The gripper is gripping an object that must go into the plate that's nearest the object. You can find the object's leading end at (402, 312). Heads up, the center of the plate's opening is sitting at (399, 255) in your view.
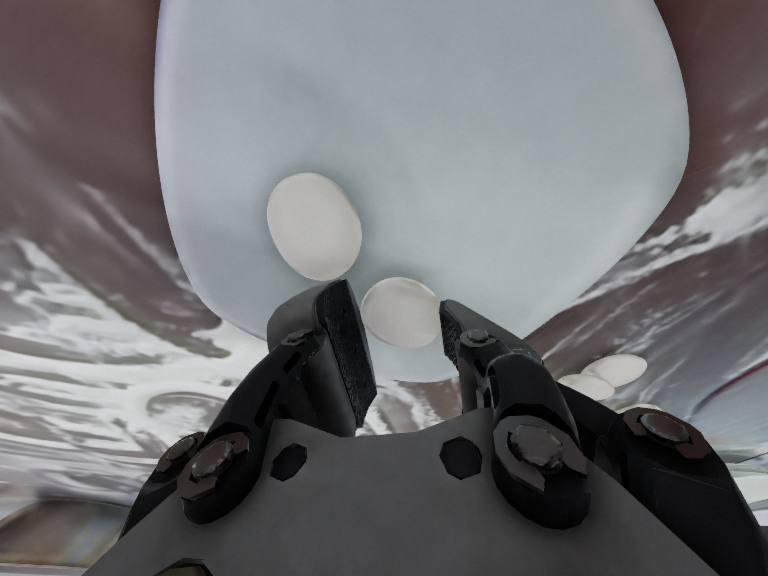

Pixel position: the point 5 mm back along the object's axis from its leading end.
(402, 319)

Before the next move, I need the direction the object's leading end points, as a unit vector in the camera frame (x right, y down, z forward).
[0.10, -0.56, 0.82]

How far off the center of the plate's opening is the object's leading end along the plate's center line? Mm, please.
7.2 mm

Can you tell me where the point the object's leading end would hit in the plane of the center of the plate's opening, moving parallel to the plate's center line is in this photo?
(402, 303)

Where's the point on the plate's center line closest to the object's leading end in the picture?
(400, 263)

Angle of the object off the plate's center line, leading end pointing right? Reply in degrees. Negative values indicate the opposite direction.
5

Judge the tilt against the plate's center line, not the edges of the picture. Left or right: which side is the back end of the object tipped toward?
Left

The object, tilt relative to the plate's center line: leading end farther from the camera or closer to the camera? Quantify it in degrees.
farther, 2 degrees

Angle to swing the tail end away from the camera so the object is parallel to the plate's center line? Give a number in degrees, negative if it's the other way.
2

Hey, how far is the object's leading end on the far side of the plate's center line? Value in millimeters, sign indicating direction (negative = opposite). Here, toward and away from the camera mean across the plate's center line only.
28.0

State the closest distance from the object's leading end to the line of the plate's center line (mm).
28.0 mm
